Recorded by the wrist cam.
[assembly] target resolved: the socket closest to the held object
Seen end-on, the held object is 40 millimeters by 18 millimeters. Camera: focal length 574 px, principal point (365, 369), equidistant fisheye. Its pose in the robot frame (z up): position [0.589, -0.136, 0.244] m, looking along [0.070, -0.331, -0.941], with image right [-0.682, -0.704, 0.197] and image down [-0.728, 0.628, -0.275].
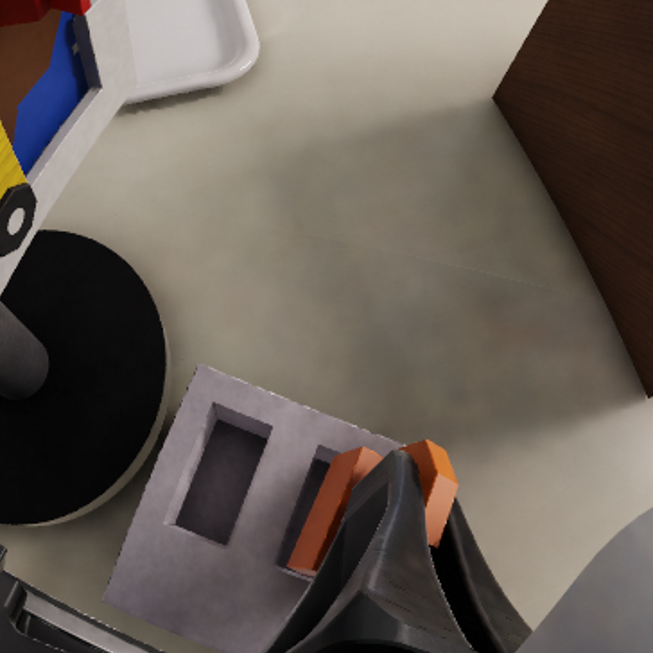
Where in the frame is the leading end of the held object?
(334, 521)
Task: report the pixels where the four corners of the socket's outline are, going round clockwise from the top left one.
(318, 444), (379, 467), (335, 590), (272, 567)
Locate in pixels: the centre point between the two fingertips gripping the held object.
(399, 484)
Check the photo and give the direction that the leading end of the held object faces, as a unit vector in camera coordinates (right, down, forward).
[-0.46, 0.28, 0.85]
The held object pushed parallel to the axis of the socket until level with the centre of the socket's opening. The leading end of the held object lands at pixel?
(332, 522)
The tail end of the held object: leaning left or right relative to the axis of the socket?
right
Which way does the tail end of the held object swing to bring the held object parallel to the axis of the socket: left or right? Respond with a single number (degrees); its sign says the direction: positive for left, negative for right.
15.9
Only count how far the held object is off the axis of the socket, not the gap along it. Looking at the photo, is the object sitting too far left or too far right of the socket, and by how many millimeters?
Too far right, 2 mm
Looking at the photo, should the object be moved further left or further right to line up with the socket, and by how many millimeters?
Further left, 2 mm
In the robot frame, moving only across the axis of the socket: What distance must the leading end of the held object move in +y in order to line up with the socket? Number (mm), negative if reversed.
0
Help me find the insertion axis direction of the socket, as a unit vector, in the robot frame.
[0.00, 0.00, -1.00]
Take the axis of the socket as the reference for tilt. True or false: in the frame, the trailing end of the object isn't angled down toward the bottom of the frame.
True
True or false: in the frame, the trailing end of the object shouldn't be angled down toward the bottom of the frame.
False
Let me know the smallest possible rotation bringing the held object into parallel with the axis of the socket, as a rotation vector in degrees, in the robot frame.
[-12, 10, 0]
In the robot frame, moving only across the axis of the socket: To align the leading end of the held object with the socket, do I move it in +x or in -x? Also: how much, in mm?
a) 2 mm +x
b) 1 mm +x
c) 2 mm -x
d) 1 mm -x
a
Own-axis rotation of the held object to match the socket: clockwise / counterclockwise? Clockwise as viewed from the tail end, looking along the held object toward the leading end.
counterclockwise
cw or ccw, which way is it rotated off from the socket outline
cw
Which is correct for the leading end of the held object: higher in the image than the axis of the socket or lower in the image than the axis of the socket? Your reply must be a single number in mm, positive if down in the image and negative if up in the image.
2
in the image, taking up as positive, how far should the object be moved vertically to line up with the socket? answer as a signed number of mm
+2 mm
